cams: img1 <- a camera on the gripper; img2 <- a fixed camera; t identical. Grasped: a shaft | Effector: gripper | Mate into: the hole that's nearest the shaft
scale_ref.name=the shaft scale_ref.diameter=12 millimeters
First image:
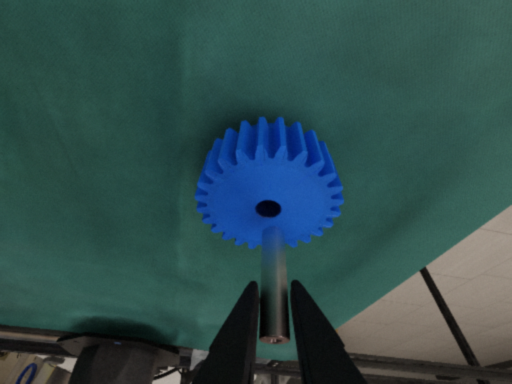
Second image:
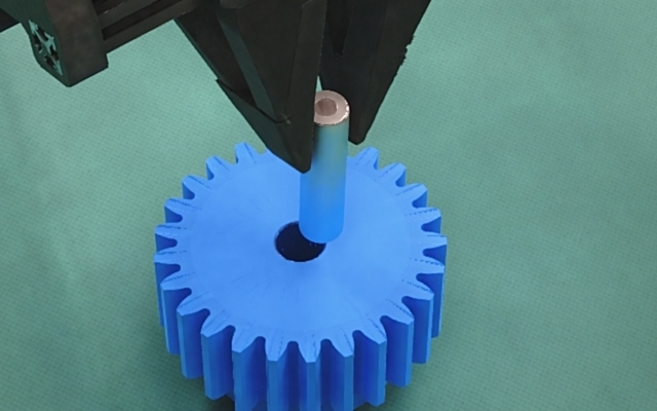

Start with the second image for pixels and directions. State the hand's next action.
Tilt the shaft's back end 3° farther from the camera, pivoting on its leading end. Shift the shaft 5.7 mm left and 3.5 mm farther from the camera. Then guide it straight in.
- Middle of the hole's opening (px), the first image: (268, 209)
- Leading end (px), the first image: (273, 232)
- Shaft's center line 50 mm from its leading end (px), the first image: (274, 340)
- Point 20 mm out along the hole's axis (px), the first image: (268, 239)
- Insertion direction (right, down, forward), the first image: [0.04, -0.68, 0.74]
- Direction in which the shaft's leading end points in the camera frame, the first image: [0.04, -0.71, 0.70]
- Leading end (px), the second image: (321, 226)
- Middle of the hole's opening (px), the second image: (300, 241)
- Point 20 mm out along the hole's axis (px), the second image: (299, 194)
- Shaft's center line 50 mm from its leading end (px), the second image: (325, 107)
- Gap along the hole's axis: 10.9 mm
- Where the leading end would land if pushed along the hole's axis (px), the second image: (321, 251)
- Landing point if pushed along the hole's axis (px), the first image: (272, 217)

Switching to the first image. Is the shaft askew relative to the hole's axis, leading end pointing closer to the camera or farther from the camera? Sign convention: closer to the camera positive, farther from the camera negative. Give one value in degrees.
3

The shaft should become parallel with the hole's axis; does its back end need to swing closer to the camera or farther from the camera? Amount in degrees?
Closer, 3°
